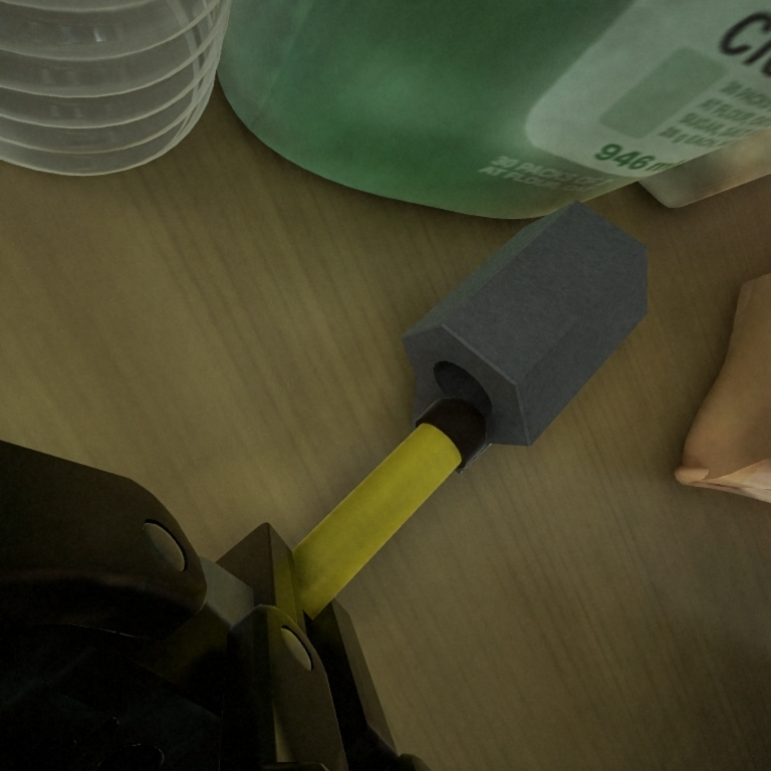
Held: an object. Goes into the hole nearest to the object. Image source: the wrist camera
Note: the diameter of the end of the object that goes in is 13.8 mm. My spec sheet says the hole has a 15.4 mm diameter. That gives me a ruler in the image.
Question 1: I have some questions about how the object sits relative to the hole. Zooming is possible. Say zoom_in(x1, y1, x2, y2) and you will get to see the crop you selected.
zoom_in(280, 270, 610, 600)
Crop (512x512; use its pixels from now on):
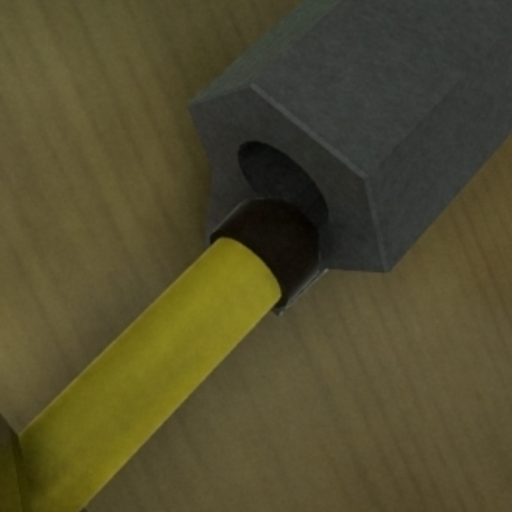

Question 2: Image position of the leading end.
[291, 225]

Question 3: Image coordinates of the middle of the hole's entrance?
[281, 186]

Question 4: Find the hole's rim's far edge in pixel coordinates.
[265, 204]

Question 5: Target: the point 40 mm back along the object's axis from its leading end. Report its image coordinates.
[77, 443]

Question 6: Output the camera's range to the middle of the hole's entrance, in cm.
11.2 cm

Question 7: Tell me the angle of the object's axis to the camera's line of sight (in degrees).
64°

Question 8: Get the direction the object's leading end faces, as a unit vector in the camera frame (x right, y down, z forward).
[0.69, -0.62, 0.37]

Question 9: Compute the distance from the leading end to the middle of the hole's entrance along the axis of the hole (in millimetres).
1.3 mm

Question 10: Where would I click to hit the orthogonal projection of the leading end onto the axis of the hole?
[275, 192]

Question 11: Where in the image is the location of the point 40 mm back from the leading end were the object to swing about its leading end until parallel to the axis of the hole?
[78, 444]

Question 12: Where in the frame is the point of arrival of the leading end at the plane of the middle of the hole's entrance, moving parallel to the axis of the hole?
[297, 218]

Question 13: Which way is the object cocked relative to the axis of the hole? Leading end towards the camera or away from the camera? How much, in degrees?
Away, 1°

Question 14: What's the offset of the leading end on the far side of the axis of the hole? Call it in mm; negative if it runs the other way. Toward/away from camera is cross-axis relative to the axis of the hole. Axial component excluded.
3.9

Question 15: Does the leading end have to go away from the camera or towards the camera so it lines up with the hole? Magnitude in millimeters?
Towards, 3.9 mm
